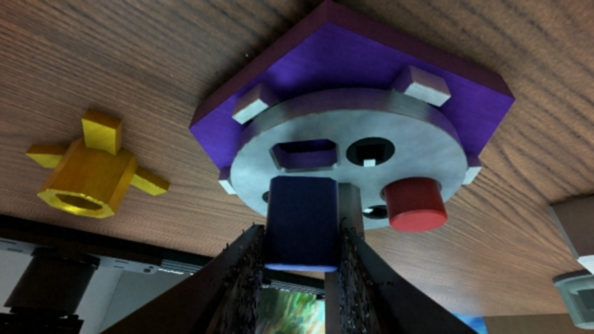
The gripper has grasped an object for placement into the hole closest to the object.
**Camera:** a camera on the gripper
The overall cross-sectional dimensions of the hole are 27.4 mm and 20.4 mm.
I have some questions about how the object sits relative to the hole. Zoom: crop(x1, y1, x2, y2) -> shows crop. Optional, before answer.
crop(210, 40, 440, 270)
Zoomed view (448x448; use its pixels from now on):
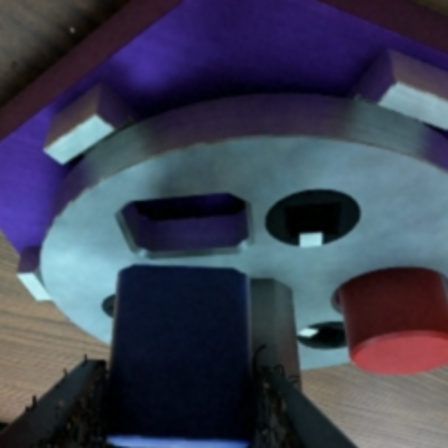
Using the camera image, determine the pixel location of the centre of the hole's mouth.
(186, 229)
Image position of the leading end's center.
(182, 281)
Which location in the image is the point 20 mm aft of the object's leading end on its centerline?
(179, 378)
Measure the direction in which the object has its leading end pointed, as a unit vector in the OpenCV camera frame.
[0.04, -0.90, 0.43]
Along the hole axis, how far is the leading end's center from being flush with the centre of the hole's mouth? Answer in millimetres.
13.9 mm
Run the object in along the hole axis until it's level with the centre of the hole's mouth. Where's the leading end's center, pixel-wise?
(184, 228)
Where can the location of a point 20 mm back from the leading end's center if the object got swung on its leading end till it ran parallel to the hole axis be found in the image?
(179, 374)
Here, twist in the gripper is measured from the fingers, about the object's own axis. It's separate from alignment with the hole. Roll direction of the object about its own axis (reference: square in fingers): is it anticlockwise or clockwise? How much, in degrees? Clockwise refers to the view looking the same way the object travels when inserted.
0°
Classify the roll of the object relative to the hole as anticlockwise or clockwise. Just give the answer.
clockwise
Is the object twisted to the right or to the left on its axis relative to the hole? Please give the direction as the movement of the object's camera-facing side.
right
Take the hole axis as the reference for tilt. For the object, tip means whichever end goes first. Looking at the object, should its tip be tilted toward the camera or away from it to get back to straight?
away
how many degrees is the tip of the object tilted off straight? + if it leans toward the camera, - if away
+9°
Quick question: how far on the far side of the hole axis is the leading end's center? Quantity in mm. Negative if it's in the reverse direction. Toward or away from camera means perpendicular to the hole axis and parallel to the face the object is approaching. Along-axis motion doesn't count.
-0.2
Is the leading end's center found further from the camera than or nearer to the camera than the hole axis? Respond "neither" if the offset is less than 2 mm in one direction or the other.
neither
